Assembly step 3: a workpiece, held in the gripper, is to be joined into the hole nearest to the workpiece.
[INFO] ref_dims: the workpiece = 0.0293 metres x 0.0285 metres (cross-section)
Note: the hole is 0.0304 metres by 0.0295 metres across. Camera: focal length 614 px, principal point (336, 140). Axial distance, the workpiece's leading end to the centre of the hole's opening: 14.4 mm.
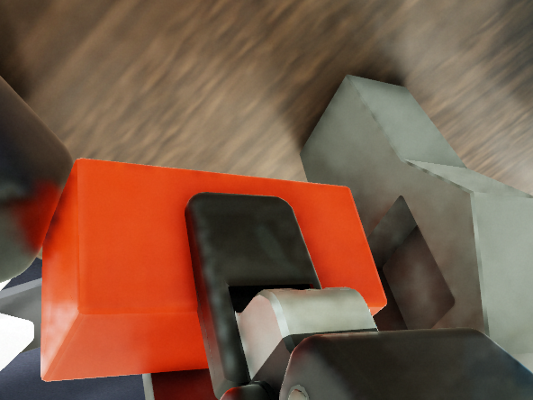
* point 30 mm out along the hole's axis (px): (281, 282)
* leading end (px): (336, 273)
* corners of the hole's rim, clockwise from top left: (401, 193), (456, 302), (386, 374), (345, 267)
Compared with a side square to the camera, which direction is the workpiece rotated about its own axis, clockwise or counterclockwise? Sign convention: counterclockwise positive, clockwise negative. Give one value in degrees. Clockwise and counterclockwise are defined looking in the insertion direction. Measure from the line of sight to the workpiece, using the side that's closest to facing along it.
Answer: 29
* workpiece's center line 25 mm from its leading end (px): (236, 271)
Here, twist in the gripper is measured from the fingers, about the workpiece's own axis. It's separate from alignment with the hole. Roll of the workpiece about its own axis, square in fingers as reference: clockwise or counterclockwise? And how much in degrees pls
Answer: 7 degrees clockwise
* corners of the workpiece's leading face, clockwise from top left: (350, 184), (390, 304), (321, 361), (293, 248)
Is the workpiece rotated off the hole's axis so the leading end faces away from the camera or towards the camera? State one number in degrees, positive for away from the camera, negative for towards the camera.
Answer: 1
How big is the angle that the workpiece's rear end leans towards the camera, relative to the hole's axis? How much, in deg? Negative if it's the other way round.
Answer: 1
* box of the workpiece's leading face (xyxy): [293, 184, 390, 361]
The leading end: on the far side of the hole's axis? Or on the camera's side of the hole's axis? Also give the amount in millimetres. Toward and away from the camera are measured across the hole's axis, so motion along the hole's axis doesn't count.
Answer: 2.9 mm to the far side
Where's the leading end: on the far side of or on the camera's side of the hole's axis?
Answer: far side
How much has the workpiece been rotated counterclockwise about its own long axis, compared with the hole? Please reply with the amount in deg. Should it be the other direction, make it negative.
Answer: -7
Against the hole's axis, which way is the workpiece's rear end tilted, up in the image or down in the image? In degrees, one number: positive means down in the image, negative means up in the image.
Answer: 0
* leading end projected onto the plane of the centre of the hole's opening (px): (386, 273)
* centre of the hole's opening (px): (393, 282)
